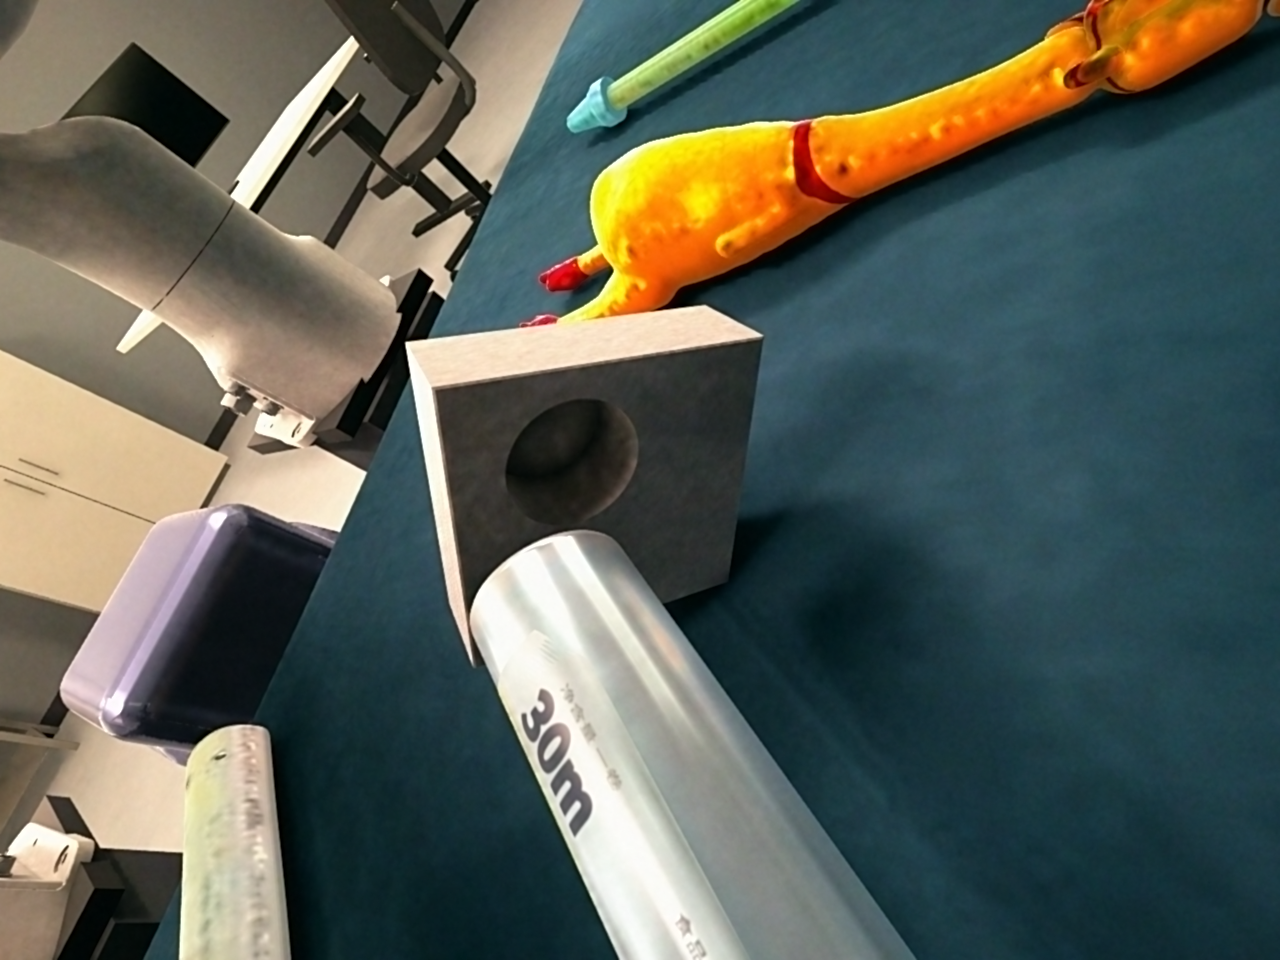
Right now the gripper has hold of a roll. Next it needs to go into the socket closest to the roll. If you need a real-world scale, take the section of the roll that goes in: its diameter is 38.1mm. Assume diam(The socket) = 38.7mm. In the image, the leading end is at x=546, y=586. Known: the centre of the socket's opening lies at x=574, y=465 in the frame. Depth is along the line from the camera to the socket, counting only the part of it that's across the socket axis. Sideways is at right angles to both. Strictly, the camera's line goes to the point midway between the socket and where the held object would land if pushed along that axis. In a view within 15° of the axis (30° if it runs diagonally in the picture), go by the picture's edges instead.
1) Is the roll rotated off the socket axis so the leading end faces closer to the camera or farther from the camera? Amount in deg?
12° closer

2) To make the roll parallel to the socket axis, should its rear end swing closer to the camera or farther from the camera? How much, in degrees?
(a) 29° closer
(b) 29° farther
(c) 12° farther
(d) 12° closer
d

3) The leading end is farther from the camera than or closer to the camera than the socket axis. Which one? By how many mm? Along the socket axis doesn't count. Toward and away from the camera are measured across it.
0 mm

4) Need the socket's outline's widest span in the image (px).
143

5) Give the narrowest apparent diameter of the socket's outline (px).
114

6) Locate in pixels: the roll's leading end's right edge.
x=614, y=540

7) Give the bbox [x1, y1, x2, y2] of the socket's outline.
[505, 398, 638, 525]

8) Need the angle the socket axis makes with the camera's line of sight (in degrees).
37

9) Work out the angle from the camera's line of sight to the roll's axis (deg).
57

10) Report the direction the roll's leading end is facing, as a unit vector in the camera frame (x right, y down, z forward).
[-0.51, -0.63, 0.59]

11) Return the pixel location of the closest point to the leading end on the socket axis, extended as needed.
x=627, y=529

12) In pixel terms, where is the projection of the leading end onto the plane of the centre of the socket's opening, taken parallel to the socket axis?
x=504, y=512
